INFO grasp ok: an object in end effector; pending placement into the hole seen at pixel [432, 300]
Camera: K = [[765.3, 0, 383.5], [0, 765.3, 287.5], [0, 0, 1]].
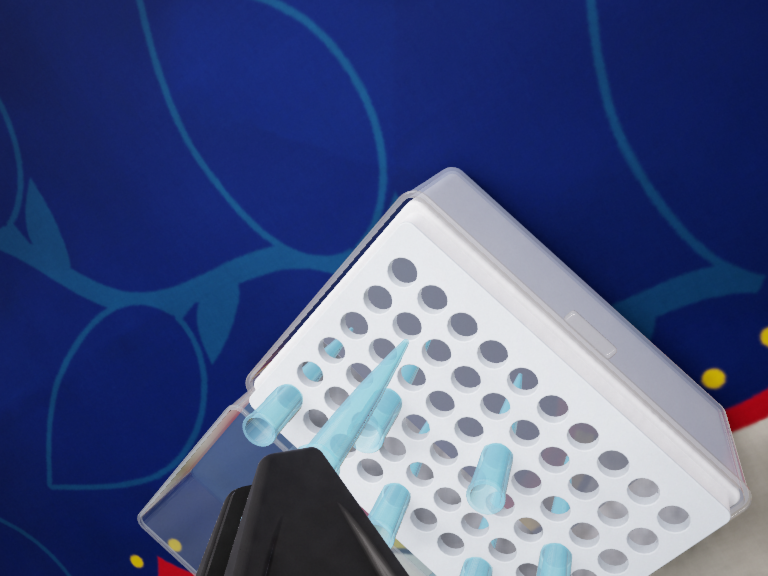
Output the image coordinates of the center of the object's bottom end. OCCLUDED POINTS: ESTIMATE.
[406, 341]
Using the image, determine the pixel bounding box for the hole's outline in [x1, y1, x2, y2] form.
[417, 285, 447, 314]
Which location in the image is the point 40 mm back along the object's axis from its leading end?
[343, 429]
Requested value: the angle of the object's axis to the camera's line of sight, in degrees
31°
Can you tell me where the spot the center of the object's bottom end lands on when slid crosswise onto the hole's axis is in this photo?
[412, 327]
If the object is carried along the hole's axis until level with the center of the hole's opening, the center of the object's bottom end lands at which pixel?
[426, 313]
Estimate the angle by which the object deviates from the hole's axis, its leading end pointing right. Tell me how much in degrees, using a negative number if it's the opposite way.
2
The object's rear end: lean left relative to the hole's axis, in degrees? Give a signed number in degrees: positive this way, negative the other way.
2
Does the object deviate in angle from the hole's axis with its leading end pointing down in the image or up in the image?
Up
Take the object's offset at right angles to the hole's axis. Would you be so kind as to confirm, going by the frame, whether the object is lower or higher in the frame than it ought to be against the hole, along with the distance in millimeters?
Lower, 4 mm
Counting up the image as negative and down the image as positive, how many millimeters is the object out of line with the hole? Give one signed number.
+4 mm
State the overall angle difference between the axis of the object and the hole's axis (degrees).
3°
